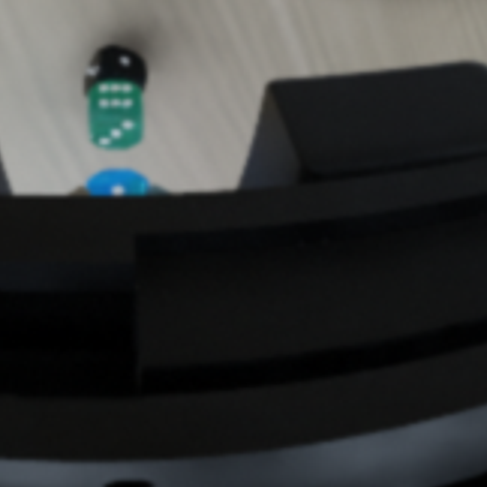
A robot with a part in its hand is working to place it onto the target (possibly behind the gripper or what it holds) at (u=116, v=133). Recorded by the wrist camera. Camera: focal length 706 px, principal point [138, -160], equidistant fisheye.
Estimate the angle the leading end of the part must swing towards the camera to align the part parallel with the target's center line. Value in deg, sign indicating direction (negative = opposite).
-0.8
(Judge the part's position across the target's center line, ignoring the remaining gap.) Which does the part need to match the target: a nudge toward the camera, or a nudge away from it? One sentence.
It needs a nudge away from the camera.
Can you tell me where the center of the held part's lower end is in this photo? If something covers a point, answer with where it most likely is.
[117, 186]
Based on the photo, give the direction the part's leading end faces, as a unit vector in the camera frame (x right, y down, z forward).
[-0.04, -0.37, 0.93]
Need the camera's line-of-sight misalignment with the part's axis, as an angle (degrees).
49.7°
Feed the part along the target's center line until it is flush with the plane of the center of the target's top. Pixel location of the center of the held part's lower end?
[115, 123]
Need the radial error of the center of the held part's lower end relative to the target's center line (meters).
0.003 m
